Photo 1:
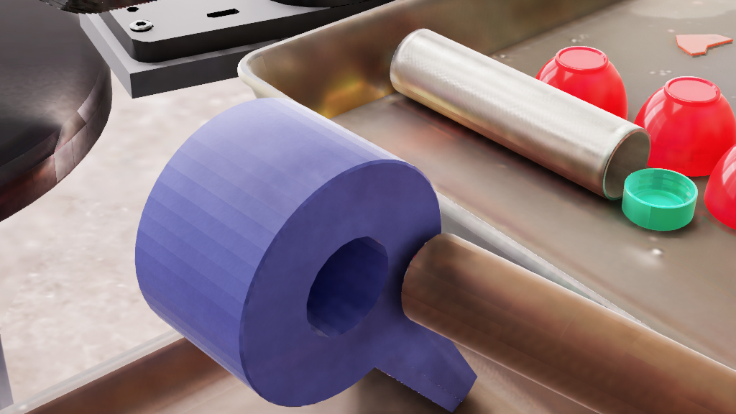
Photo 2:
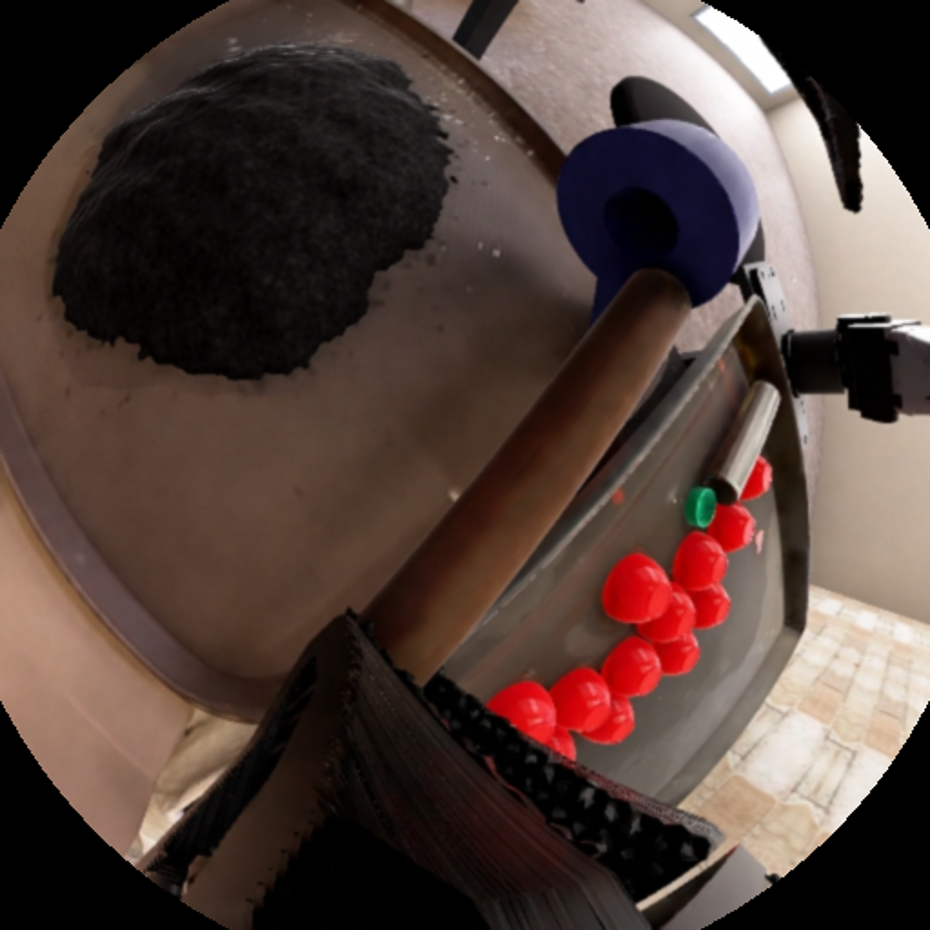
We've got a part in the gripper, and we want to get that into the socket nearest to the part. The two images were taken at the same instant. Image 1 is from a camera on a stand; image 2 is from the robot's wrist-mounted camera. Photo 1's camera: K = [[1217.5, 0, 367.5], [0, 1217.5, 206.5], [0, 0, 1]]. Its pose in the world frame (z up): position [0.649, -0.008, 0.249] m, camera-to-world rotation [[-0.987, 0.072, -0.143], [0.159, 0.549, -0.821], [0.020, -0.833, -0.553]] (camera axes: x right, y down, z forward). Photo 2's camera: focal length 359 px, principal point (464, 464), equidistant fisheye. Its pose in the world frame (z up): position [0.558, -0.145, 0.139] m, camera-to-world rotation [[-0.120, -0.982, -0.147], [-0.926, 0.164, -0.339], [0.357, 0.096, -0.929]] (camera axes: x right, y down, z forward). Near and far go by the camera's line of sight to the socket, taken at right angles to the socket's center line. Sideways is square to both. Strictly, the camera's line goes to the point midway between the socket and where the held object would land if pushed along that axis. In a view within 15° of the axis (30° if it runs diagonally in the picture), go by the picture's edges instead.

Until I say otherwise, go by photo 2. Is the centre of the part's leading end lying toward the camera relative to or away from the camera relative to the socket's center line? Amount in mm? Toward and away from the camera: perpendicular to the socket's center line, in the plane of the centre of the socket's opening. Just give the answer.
13.0 mm away

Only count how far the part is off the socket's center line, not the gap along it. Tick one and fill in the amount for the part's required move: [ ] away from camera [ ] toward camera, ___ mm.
Toward camera, 13.0 mm

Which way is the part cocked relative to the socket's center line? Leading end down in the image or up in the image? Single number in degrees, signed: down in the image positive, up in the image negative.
-4.7

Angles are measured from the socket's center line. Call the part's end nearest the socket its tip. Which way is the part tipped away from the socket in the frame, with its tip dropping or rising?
rising

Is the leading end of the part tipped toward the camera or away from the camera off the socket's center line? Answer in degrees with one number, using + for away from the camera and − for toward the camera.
1.1

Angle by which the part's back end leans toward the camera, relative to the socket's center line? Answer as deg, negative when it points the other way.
1.1

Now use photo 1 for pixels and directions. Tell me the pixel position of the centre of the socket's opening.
(348, 287)

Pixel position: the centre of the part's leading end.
(427, 274)

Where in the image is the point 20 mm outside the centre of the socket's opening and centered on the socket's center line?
(408, 326)

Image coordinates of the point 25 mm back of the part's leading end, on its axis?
(507, 313)

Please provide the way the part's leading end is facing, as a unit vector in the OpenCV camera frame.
[-0.75, -0.35, 0.57]

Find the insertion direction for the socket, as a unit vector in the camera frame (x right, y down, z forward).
[-0.69, -0.41, 0.59]

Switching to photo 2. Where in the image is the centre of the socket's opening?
(639, 225)

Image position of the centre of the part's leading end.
(660, 296)

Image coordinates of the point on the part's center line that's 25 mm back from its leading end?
(633, 337)

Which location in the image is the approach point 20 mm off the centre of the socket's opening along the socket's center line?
(611, 245)

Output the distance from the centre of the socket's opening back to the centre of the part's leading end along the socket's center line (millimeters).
3.2

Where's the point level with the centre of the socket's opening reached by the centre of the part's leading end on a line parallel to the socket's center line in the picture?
(663, 292)

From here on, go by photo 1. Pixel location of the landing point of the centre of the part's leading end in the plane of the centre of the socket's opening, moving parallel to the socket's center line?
(418, 269)

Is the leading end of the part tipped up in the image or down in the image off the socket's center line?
Down

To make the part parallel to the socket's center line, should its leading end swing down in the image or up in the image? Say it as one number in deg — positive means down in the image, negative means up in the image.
-4.7

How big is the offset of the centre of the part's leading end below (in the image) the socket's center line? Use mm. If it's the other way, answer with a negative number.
-13.0

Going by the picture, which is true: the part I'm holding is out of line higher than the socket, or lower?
higher
